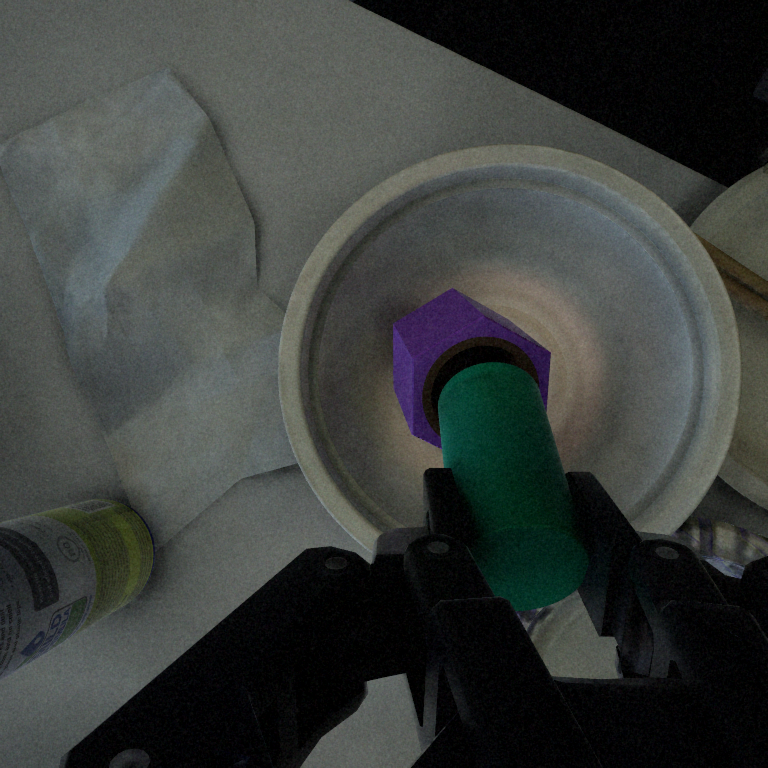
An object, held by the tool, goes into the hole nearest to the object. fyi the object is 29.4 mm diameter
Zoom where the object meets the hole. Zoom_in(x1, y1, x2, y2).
zoom_in(290, 330, 630, 670)
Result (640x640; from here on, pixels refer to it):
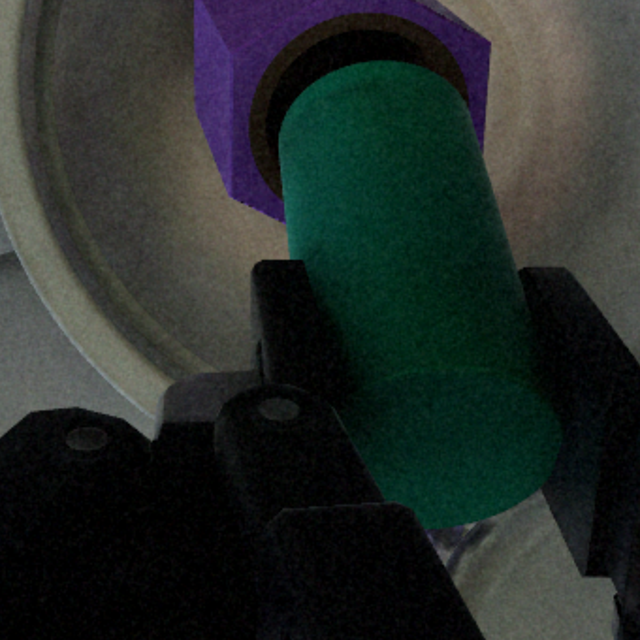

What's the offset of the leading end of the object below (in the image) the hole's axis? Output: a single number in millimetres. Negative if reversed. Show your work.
Leading end at (374, 137), hole at (359, 121)
Gap along the axis ≈ 7.4 mm
Pushed straight in, it lands at (362, 121)
Its miss has a component of 0.3 px toward the bottom of the picture
Scale that way ≈ 5.97 px/mm
Offset = 0.3 / 5.97 = 0.1 mm
So: 0.1

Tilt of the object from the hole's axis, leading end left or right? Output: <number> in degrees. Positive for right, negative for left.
6

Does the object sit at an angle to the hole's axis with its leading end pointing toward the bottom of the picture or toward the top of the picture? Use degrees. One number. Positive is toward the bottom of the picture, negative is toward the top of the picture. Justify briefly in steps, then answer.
Leading end at (374, 137)
50 mm back along its center line: (425, 392)
If it were straight, that would be at (485, 284)
The difference has a component of 117.6 px toward the bottom of the picture
At about 7.53 px/mm, that's 117.6 / 7.53 = 15.6 mm
Its tail end leans asin(15.6 / 50) = 18° that way, so its leading end points toward the top of the picture
So: -18
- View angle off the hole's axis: 24°
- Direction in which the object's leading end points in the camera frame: [0.00, -0.60, 0.80]
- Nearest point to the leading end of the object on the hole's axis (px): (371, 137)
